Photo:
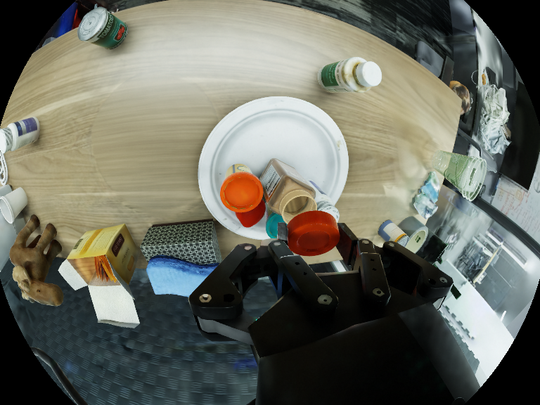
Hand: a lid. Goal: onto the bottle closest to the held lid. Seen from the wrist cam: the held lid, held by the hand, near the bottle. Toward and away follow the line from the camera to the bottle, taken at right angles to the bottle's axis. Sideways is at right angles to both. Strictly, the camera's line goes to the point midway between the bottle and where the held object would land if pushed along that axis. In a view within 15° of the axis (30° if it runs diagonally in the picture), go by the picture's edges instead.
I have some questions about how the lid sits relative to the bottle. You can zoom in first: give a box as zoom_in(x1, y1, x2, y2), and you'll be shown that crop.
zoom_in(260, 140, 380, 260)
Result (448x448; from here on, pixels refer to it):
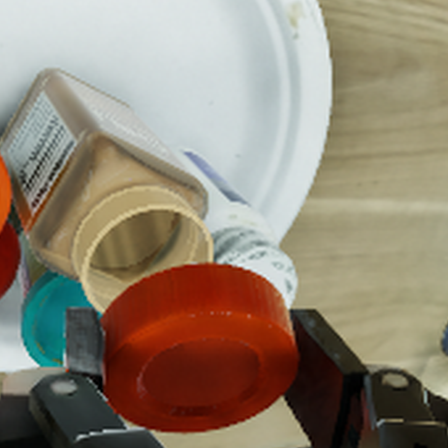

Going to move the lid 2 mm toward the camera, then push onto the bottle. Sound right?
Not yet. That move goes the wrong way. Tilt the lid's back end 16.7° right and 4.1° toward the camera, pivoting on its leading end. Move the lid 2 mm away from the camera. Then push it straight on.

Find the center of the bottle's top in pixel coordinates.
x=149, y=266

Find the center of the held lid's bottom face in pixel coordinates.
x=193, y=331

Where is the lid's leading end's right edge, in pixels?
x=284, y=297

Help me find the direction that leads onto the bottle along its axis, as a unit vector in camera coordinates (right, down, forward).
[-0.20, -0.47, 0.86]

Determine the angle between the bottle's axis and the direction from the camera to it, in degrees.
37.2

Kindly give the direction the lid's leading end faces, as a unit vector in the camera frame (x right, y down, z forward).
[0.01, -0.65, 0.76]

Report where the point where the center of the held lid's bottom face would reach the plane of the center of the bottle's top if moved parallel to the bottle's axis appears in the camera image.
x=147, y=259

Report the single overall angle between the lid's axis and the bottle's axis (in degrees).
17.1
